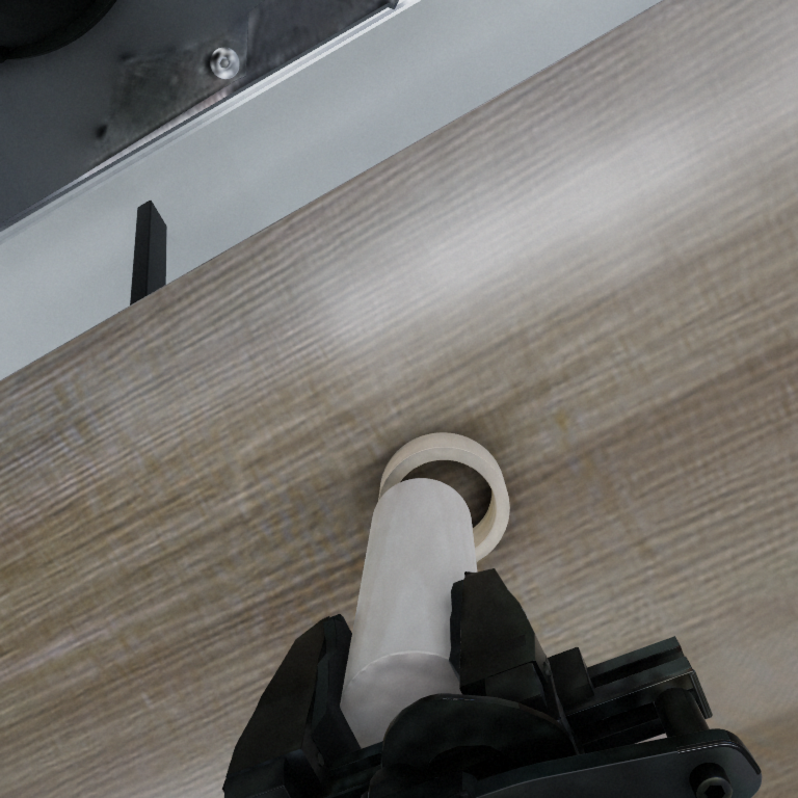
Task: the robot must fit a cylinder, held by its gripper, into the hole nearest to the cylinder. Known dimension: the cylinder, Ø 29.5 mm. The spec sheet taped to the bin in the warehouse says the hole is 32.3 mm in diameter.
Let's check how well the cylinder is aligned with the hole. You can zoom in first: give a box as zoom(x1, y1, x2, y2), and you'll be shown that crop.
zoom(310, 410, 640, 740)
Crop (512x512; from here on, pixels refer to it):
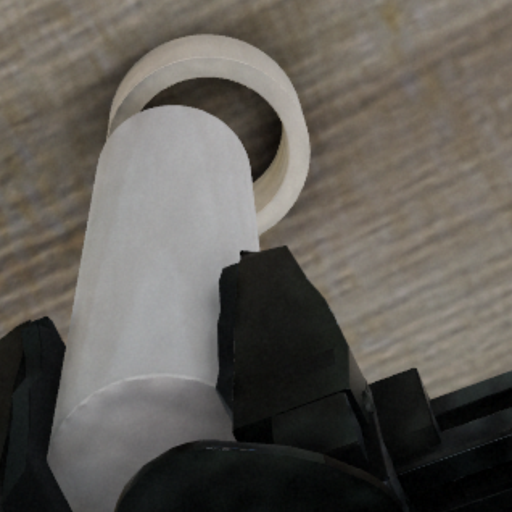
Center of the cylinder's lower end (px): x=173, y=176
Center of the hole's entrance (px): x=207, y=154
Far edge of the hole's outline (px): x=210, y=230
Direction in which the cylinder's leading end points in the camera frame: [0.04, -0.26, 0.96]
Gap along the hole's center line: 12.5 mm
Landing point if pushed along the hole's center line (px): x=173, y=152
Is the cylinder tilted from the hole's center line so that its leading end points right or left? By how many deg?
Right, 1 degree
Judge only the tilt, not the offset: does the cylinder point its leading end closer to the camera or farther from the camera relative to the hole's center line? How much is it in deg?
Closer, 1 degree
